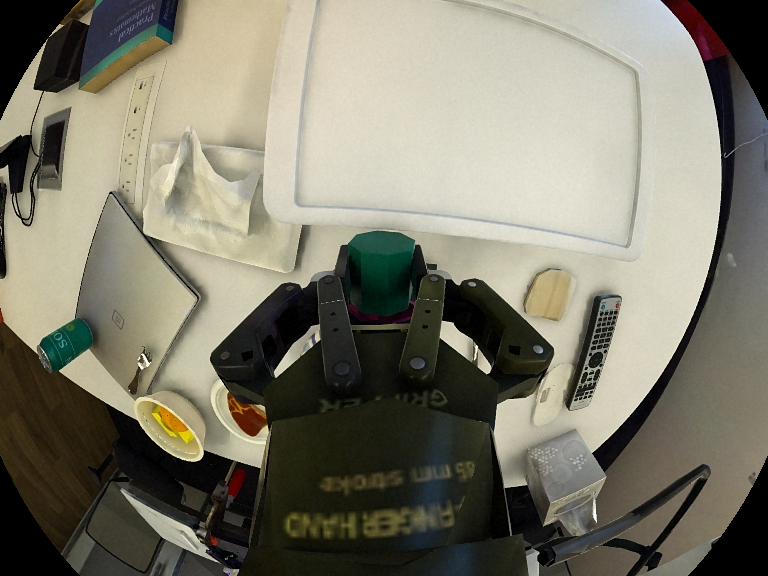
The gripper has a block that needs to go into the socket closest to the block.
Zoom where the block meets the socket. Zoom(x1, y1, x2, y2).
zoom(310, 200, 470, 360)
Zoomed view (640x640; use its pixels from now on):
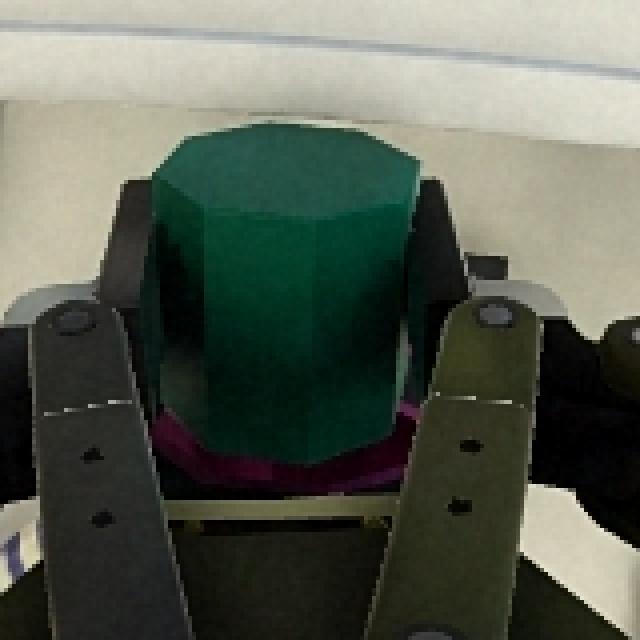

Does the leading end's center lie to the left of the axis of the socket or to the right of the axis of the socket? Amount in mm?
Left, 2.0 mm

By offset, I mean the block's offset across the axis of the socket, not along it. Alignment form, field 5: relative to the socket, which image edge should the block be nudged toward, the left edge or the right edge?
Right edge

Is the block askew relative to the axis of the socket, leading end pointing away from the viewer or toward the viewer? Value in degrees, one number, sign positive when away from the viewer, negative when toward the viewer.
12

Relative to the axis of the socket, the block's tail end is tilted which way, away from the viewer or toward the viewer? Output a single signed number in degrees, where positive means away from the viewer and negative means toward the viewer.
-12

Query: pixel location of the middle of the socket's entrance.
(296, 430)

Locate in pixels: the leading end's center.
(284, 395)

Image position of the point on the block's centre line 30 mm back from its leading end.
(288, 226)

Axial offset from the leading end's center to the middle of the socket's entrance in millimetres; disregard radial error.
7.8 mm

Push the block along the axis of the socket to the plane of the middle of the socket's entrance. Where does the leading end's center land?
(284, 439)
